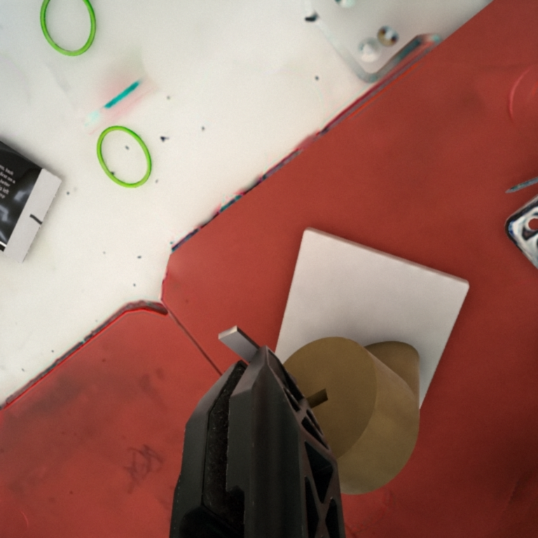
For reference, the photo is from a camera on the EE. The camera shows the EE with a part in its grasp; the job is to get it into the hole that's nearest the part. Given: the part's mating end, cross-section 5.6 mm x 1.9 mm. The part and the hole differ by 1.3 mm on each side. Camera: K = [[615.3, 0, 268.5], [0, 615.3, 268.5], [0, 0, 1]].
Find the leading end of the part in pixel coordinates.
(290, 384)
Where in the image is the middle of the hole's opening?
(316, 399)
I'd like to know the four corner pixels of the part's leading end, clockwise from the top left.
(283, 385), (296, 379), (297, 384), (284, 390)
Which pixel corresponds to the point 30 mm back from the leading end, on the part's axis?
(231, 333)
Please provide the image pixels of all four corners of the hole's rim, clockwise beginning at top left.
(304, 399), (325, 388), (328, 400), (307, 411)
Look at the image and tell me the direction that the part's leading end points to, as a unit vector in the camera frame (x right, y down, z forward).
[0.56, 0.58, 0.59]
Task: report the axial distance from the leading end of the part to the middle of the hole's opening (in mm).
14 mm
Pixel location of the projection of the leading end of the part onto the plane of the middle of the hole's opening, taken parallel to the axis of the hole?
(315, 401)
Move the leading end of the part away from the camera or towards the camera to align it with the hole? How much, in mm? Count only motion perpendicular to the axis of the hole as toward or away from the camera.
0 mm
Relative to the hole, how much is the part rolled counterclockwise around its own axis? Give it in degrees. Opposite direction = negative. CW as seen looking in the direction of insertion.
-1.3
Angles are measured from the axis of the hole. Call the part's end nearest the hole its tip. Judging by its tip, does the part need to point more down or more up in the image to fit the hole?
up
